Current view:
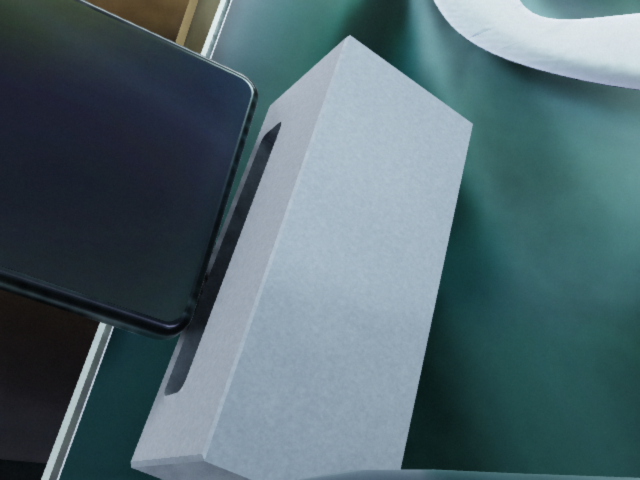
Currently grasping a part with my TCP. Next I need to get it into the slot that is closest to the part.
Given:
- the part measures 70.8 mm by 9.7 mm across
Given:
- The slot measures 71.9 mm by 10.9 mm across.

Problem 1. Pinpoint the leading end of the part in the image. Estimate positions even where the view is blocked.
(223, 206)
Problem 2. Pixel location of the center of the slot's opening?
(227, 247)
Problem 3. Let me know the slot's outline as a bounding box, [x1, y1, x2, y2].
[162, 118, 283, 397]
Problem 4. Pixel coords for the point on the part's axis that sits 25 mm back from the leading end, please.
(123, 166)
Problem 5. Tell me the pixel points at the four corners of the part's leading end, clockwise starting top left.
(263, 87), (189, 332), (179, 340), (251, 105)
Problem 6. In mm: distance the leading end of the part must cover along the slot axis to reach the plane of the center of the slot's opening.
3.4 mm
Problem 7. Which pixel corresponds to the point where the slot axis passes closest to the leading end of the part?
(214, 240)
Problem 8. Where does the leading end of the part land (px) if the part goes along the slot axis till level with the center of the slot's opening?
(235, 213)
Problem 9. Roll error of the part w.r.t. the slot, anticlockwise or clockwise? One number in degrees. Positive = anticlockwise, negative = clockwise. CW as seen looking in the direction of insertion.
-1
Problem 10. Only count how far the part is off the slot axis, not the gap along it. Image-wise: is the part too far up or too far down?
Too far up
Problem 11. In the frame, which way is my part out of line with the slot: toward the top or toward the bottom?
top
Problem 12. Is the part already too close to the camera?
No
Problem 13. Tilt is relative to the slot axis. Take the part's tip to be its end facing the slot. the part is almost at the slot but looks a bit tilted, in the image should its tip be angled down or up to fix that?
its tip should be angled down.
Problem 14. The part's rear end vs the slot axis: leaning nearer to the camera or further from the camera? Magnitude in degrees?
5 degrees further
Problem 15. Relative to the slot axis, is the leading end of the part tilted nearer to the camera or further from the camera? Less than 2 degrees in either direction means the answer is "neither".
Nearer
